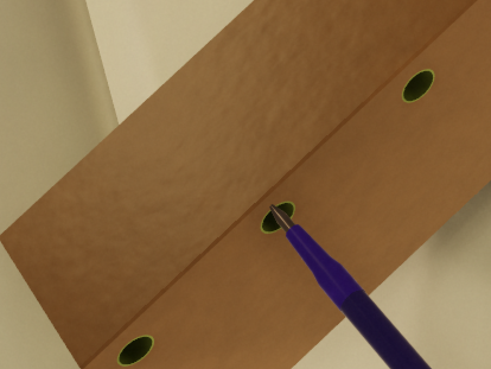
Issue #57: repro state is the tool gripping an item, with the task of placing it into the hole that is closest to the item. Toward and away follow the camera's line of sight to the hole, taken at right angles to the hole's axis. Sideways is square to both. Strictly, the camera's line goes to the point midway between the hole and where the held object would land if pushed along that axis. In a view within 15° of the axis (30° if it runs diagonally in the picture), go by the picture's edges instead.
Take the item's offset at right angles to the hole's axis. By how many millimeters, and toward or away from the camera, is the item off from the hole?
9.3 mm toward the camera.
